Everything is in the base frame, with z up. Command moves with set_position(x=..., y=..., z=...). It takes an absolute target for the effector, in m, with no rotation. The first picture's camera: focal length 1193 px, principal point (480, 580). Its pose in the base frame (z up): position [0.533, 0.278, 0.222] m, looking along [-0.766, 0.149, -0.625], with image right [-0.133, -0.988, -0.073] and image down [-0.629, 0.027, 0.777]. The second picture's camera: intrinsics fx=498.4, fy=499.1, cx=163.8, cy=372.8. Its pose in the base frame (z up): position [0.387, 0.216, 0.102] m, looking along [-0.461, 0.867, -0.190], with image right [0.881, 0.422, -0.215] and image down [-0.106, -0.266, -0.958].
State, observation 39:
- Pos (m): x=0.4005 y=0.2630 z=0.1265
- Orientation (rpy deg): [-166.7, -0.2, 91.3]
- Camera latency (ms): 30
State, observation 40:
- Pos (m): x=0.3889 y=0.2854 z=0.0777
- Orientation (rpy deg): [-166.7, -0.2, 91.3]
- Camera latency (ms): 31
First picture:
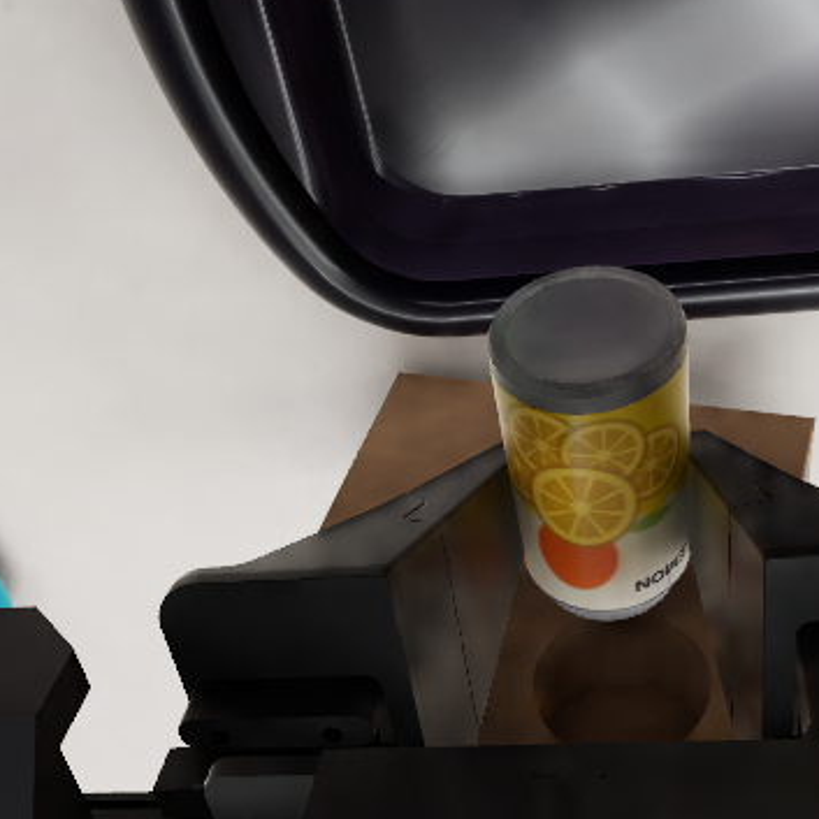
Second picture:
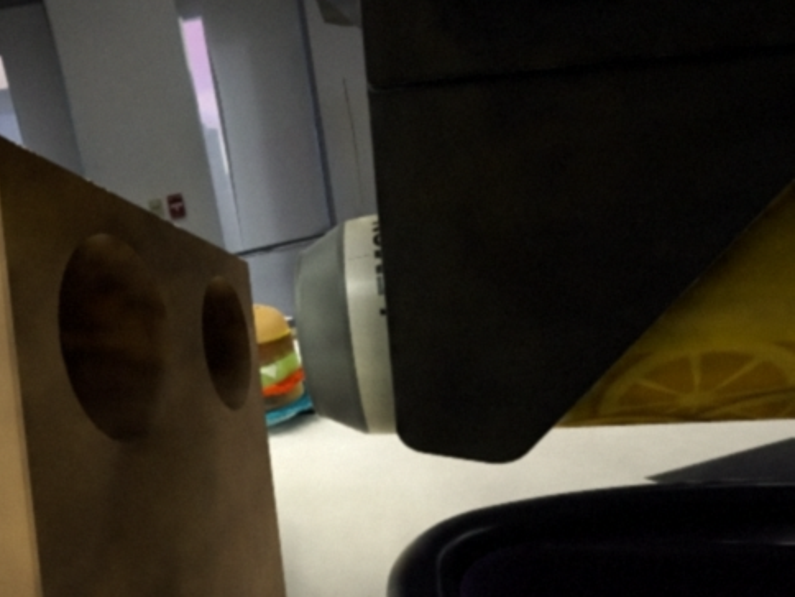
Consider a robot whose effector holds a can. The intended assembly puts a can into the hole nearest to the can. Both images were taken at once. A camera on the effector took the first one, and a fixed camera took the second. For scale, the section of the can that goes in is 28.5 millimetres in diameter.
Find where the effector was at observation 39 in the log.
x=0.4005 y=0.2630 z=0.1265
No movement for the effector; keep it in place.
set_position(x=0.3889, y=0.2854, z=0.0777)
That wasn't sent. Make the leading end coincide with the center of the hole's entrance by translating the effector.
set_position(x=0.3593, y=0.2847, z=0.0815)
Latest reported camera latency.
31 ms
